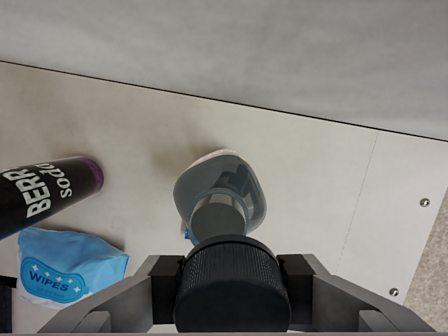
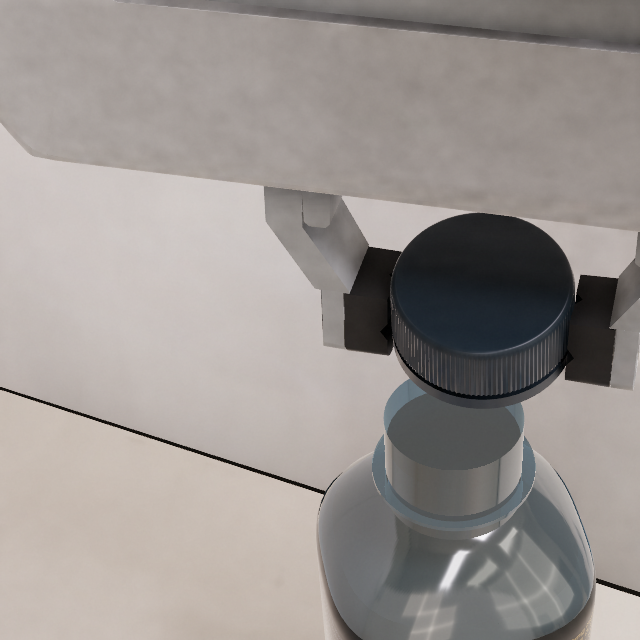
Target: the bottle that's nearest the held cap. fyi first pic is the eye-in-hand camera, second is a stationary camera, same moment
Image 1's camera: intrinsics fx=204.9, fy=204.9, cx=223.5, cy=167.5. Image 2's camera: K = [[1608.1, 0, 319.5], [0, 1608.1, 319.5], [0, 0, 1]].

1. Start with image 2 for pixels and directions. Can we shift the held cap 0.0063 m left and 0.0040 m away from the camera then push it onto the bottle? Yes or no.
No. Tilt the held cap's rear end 10 degrees away from the camera, pivoting on its leading end. Then make that move, and slide it straight on.
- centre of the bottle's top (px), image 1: (217, 230)
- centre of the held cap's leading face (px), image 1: (230, 273)
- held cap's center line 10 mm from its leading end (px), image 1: (231, 297)
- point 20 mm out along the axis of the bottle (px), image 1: (215, 251)
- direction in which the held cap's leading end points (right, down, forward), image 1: [0.00, -0.35, 0.94]
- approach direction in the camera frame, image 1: [0.02, -0.18, 0.98]
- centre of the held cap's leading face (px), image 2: (482, 333)
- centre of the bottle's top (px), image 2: (453, 417)
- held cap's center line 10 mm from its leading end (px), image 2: (482, 305)
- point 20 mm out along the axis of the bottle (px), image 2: (453, 356)
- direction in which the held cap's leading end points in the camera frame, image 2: [0.09, 0.59, 0.80]
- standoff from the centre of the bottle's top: 0.0311 m
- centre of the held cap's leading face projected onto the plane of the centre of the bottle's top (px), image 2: (480, 430)
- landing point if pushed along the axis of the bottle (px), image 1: (229, 235)
